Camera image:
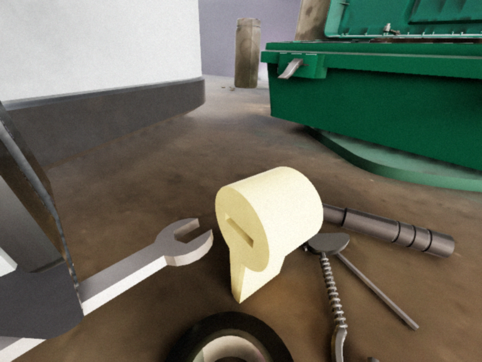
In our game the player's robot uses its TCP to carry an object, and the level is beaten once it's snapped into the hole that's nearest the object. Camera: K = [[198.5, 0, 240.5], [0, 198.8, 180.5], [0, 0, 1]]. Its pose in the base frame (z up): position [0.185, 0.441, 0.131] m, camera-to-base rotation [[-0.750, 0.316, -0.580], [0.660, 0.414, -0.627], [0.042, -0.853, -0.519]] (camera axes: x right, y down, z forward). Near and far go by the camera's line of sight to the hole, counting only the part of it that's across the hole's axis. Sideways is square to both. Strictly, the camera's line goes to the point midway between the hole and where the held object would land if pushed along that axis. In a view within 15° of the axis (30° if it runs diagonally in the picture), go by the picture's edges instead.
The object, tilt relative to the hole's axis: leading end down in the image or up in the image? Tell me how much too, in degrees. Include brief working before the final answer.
Leading end at (205, 227)
50 mm back along its center line: (55, 313)
If it were straight, that would be at (51, 298)
The difference has a component of 16.2 px down in the image
At about 3.59 px/mm, that's 16.2 / 3.59 = 4.5 mm
Its back end leans asin(4.5 / 50) = 5° that way, so its leading end points up in the image
So: 5° up

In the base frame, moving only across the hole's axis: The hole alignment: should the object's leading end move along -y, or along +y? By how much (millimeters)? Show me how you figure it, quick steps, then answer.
Move down in the image ≈ 7.1 mm, along [0.06, 0.76, -0.65]
Move farther from the camera ≈ 5.0 mm, along [-0.05, -0.65, -0.76]
y: 7.1 × 0.76 + 5.0 × -0.65 = 2.1 mm
So: 2.1 mm +y

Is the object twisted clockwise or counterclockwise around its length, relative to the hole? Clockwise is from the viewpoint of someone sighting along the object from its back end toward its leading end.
counterclockwise

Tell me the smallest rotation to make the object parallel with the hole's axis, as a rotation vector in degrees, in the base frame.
[0, -2, -5]

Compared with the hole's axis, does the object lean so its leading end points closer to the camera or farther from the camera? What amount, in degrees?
1° farther

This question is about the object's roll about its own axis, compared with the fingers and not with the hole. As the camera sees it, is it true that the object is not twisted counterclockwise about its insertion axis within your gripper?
No

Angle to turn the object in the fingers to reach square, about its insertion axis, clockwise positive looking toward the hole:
+10°

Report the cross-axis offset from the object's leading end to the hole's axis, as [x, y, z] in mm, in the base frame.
[0.2, 2.1, -8.3]

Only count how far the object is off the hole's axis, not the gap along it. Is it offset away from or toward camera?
Toward

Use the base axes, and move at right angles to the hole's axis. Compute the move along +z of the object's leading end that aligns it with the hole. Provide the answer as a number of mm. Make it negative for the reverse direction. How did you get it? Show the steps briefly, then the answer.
Move down in the image ≈ 7.1 mm, along [0.06, 0.76, -0.65]
Move farther from the camera ≈ 5.0 mm, along [-0.05, -0.65, -0.76]
z: 7.1 × -0.65 + 5.0 × -0.76 = -8.4 mm
So: -8.4

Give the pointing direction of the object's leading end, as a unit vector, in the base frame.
[-1.00, -0.01, 0.04]

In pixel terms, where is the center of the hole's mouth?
(238, 229)

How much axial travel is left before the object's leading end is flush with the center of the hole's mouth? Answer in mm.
16.1 mm

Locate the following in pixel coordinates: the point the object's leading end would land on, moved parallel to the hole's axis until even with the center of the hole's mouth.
(235, 213)
